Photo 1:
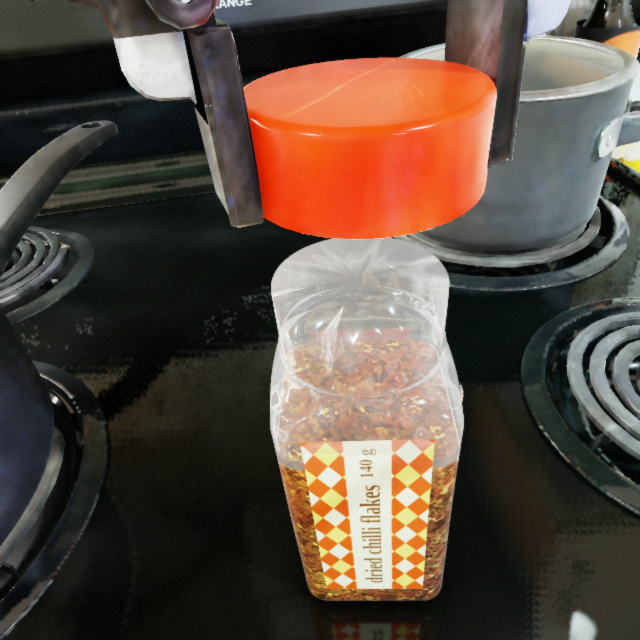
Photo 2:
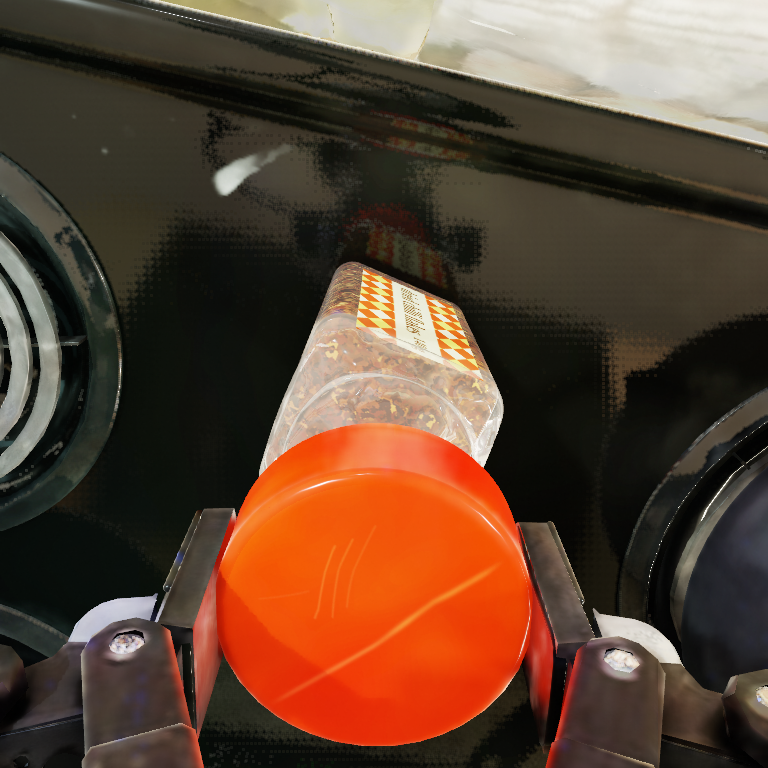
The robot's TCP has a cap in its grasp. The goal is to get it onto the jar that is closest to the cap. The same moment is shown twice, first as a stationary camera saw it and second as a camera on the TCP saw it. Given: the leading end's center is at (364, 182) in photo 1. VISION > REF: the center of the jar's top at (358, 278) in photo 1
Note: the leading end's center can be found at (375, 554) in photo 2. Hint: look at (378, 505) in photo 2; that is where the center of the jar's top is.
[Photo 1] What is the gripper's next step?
Move the cap 2 mm left and 5 mm away from the camera. Then slide it straight on.
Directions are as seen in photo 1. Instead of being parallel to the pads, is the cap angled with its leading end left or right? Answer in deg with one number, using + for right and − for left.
-1
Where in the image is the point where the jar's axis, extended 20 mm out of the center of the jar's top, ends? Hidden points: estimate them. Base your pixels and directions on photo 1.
(356, 214)
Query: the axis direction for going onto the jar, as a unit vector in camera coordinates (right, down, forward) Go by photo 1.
[0.08, 0.78, 0.62]
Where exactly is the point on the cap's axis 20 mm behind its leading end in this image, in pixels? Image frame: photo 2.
(372, 614)
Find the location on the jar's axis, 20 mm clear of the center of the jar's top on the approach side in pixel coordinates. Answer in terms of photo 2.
(376, 549)
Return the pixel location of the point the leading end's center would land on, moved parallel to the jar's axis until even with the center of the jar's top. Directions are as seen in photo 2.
(377, 485)
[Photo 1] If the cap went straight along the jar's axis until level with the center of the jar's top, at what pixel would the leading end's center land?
(366, 287)
